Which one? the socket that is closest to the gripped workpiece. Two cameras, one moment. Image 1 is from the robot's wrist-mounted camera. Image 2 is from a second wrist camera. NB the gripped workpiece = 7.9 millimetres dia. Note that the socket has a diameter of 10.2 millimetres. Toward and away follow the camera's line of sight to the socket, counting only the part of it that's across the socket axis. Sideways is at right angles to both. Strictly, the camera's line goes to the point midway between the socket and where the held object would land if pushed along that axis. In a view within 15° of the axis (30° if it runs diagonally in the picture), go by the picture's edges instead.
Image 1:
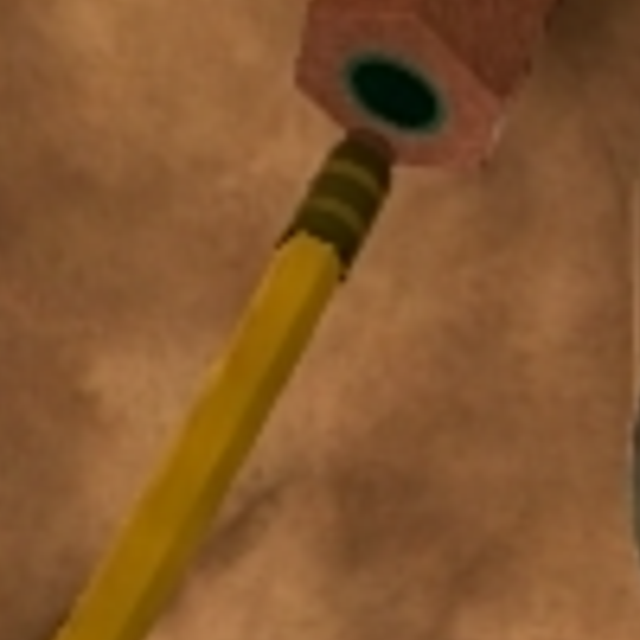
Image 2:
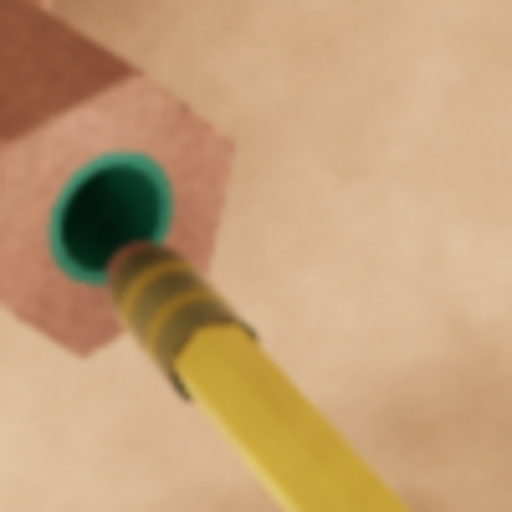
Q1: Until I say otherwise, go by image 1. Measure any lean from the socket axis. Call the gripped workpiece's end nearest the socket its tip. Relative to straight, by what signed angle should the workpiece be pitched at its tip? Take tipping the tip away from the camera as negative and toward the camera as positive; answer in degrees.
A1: +9°
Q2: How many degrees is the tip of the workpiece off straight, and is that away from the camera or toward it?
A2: 9°, away from the camera
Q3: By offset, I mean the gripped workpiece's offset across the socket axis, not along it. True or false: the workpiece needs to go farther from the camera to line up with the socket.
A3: True
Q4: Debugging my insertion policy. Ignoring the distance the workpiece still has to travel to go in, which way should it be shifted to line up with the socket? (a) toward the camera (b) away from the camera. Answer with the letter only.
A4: b
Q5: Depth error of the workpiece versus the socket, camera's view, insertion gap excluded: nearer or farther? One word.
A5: nearer
